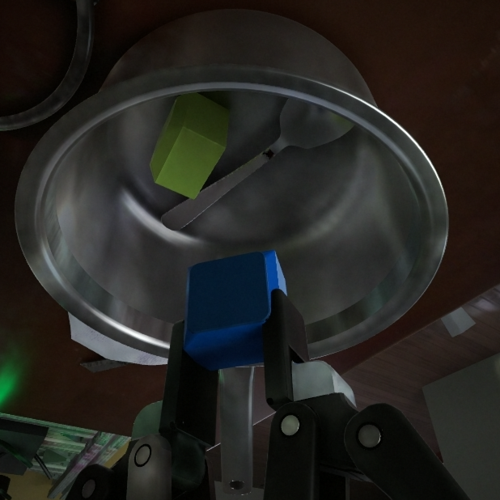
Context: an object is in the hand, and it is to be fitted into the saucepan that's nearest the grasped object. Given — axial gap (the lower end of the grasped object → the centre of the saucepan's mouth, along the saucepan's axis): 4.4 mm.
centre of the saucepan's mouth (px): (236, 272)
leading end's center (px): (237, 271)
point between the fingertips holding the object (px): (239, 316)
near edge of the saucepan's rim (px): (243, 90)
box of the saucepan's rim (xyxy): [37, 90, 427, 361]
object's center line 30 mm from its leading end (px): (239, 346)
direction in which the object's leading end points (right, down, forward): [-0.06, -0.79, 0.60]
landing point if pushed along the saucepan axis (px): (237, 262)
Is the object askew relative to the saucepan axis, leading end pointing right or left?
left
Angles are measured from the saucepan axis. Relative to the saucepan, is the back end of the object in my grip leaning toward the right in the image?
Yes
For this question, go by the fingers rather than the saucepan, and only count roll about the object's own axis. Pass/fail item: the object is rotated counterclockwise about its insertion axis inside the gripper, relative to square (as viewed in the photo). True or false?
False
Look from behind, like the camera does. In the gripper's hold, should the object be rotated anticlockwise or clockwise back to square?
It should be rotated anticlockwise by 14 degrees.
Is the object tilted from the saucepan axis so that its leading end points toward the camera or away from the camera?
toward
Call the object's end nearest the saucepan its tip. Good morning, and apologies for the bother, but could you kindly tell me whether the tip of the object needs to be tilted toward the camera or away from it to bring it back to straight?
Away
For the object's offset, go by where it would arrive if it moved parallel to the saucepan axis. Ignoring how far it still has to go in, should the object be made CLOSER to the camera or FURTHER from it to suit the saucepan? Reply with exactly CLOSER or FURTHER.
FURTHER
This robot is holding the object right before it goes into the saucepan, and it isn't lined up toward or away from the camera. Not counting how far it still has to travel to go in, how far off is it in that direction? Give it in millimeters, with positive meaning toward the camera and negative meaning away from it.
+5.6 mm
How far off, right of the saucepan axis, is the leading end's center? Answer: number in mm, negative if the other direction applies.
+0.3
